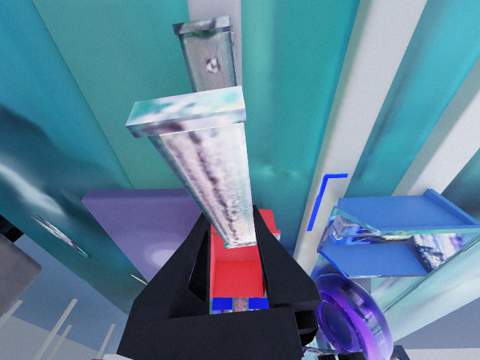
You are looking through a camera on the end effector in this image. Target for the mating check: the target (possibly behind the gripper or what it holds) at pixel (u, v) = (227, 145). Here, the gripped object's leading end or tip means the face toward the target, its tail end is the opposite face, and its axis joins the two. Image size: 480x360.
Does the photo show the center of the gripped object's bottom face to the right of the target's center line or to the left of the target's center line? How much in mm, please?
5 mm right
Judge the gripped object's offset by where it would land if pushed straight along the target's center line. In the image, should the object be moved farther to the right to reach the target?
No
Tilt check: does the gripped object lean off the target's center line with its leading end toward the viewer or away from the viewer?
toward
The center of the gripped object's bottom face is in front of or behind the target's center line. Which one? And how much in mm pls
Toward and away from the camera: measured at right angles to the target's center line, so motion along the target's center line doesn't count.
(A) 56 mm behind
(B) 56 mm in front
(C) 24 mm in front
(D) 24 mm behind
D
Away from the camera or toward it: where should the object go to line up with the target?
Toward it
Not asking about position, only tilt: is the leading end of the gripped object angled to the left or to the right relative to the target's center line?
left
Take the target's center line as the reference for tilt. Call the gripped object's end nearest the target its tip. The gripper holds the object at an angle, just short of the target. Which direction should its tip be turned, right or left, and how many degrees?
Right, 7.2 degrees
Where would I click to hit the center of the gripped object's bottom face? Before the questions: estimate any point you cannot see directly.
(228, 203)
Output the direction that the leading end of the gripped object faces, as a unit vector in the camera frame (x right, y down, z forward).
[-0.09, -0.83, 0.55]
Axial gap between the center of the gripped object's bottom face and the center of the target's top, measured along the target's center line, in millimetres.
57 mm
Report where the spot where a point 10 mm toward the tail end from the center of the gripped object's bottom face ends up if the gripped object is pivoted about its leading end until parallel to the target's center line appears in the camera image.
(227, 212)
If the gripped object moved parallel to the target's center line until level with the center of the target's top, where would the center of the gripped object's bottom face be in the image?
(230, 166)
